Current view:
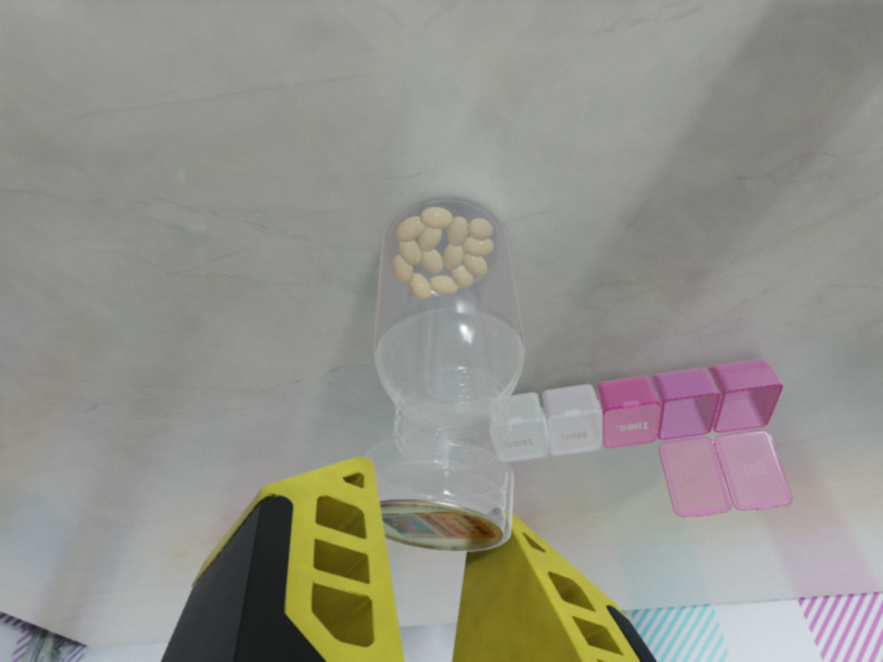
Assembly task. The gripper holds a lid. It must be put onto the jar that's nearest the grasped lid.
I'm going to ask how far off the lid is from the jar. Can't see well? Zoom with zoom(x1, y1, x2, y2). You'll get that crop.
zoom(310, 320, 580, 590)
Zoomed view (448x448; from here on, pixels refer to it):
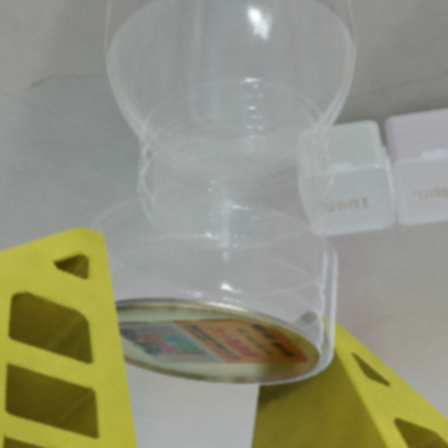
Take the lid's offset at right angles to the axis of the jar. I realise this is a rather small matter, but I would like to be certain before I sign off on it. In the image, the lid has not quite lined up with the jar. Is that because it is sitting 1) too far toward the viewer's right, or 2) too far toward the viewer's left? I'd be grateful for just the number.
2
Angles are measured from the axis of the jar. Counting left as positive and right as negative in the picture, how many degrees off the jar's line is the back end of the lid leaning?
8°
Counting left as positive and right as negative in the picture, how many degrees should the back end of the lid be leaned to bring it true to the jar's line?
-8°
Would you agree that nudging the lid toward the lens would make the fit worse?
Yes
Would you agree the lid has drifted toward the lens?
Yes
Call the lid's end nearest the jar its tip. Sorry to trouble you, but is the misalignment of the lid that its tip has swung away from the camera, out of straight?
No
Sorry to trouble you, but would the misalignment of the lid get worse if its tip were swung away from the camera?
No
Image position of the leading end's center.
(212, 250)
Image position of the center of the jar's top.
(237, 205)
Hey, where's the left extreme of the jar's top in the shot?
(142, 208)
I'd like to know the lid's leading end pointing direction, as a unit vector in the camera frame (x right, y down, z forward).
[0.12, -0.80, 0.59]
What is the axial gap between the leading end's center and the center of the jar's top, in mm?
14.9 mm
